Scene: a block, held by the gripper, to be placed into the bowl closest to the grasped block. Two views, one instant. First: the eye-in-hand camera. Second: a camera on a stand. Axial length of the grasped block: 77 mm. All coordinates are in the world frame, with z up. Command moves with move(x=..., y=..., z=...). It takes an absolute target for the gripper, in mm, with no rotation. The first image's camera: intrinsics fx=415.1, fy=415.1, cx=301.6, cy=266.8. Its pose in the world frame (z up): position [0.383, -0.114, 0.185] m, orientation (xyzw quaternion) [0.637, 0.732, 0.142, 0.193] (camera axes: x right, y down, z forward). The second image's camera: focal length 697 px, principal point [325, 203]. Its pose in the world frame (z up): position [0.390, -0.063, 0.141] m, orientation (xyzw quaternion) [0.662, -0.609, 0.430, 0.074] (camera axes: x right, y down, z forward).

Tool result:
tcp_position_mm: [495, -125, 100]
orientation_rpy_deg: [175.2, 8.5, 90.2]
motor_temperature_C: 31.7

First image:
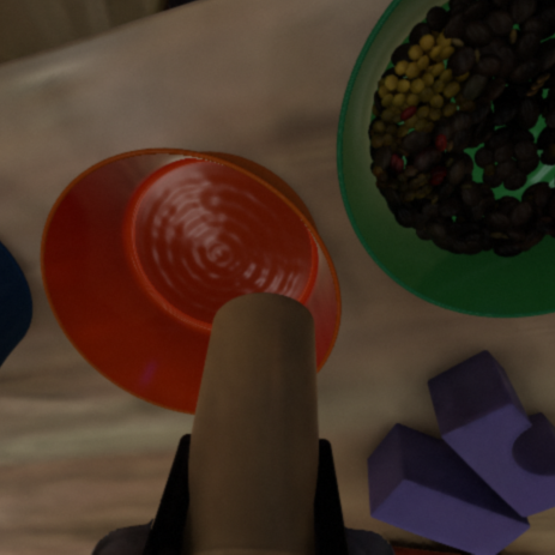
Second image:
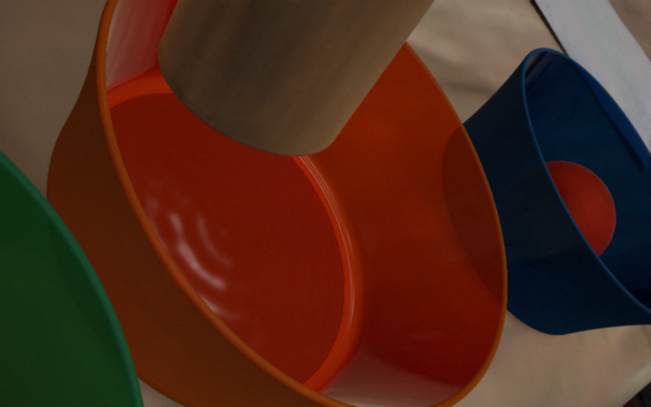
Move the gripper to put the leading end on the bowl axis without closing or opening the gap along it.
move(x=495, y=-157, z=100)
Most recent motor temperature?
31.7 C
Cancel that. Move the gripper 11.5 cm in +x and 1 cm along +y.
move(x=610, y=-115, z=100)
